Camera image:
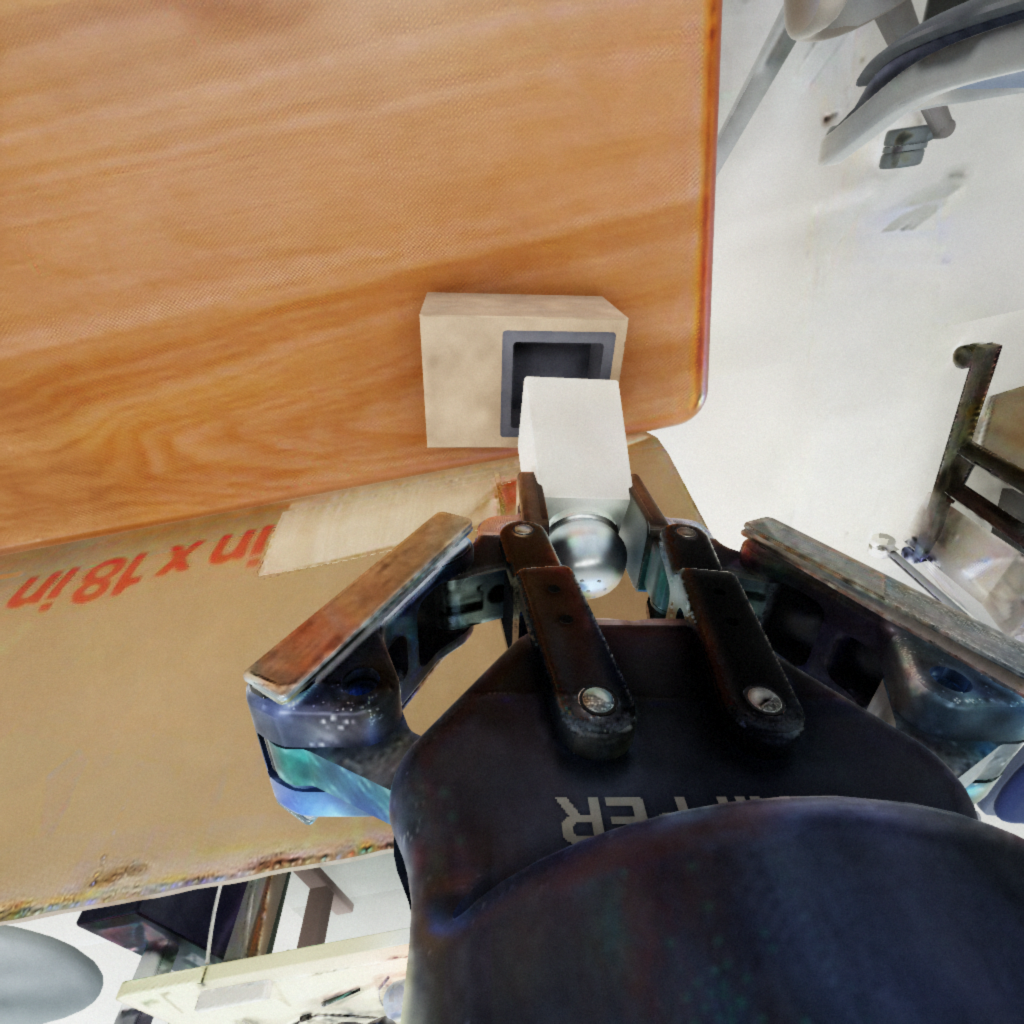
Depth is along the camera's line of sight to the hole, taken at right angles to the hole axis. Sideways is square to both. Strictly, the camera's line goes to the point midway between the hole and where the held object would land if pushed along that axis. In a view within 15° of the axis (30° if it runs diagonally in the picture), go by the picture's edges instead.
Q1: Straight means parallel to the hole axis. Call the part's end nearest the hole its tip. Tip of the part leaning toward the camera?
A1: Yes
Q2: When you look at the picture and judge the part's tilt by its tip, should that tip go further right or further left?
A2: The tip should go further left.
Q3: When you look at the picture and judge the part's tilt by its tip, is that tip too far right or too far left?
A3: The tip is too far right.
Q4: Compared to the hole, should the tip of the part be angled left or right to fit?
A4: Left.
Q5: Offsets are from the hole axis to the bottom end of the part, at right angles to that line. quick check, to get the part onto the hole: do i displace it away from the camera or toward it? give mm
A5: toward the camera, 6.9 mm
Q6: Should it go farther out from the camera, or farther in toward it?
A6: Farther in toward the camera, 6.9 mm.
